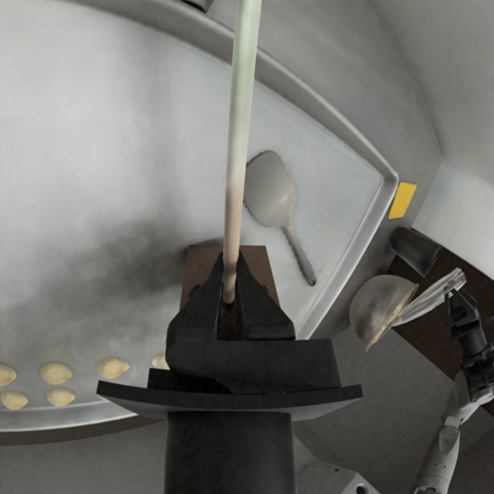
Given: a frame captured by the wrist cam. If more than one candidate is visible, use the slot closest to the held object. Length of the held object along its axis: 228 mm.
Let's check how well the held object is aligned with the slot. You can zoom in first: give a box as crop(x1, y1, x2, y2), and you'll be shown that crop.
crop(160, 170, 350, 360)
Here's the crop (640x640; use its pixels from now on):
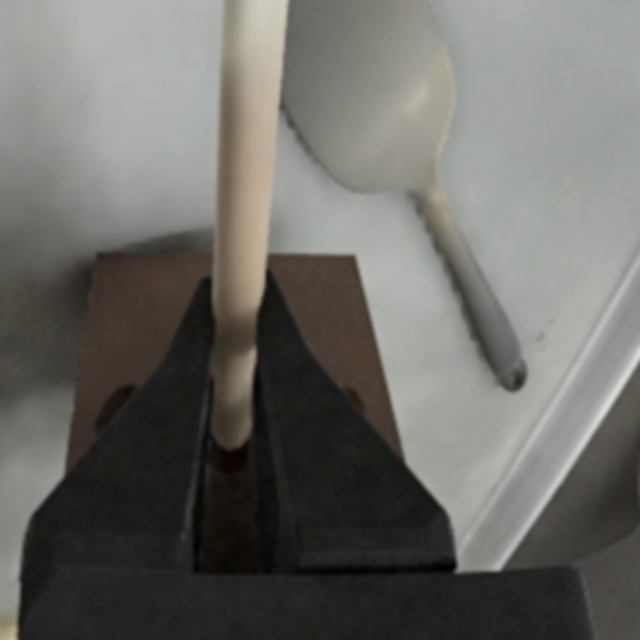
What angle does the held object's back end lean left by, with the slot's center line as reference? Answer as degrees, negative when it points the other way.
0
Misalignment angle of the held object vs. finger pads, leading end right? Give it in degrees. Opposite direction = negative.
0
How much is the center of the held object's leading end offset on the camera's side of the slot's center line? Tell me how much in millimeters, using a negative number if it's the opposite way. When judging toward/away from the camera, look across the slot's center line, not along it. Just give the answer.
-0.2
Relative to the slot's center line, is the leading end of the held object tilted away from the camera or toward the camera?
Away
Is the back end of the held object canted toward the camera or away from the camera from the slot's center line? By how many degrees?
Toward, 7°
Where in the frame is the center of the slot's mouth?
(232, 427)
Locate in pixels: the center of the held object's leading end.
(231, 422)
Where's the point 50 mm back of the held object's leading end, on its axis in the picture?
(240, 252)
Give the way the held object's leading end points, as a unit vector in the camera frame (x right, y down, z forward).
[-0.08, 0.73, 0.68]
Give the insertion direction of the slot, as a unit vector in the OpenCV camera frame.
[-0.07, 0.81, 0.58]
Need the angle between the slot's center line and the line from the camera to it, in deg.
43°
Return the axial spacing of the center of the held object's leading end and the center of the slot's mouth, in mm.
1.3 mm
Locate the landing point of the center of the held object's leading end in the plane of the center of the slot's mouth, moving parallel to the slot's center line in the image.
(231, 426)
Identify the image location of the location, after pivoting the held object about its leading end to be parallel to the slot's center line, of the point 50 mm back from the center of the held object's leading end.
(239, 229)
